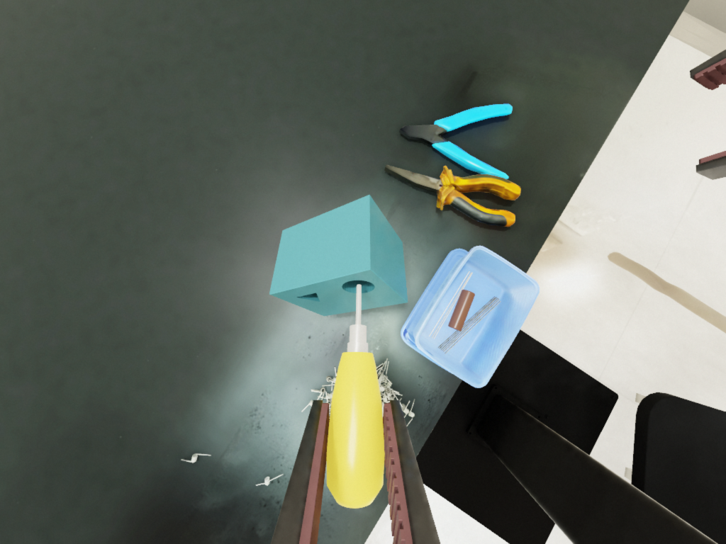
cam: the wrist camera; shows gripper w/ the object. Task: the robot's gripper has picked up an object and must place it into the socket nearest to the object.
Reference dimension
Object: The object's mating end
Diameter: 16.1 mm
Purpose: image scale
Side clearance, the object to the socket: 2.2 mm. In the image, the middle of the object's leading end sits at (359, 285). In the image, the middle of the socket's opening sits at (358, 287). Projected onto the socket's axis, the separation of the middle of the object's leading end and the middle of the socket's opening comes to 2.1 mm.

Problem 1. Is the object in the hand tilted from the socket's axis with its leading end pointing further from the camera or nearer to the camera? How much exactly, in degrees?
Nearer, 2.8°
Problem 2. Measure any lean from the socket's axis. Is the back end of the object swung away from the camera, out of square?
Yes
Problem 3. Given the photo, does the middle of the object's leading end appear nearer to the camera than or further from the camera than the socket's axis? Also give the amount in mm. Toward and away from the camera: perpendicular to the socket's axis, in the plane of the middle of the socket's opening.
Nearer, 7.9 mm
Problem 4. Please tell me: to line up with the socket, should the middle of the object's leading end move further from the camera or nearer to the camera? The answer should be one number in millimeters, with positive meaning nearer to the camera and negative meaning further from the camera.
-7.9
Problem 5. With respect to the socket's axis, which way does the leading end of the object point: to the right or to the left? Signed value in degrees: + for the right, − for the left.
0.4
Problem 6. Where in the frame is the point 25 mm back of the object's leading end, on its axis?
(358, 328)
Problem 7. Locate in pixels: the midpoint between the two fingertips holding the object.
(356, 420)
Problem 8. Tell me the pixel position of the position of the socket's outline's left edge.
(341, 287)
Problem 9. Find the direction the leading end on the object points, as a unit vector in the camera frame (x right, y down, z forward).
[0.01, -0.91, 0.41]
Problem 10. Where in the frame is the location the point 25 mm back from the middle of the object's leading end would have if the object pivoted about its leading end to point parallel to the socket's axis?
(358, 327)
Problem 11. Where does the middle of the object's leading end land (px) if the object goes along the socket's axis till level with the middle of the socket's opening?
(359, 282)
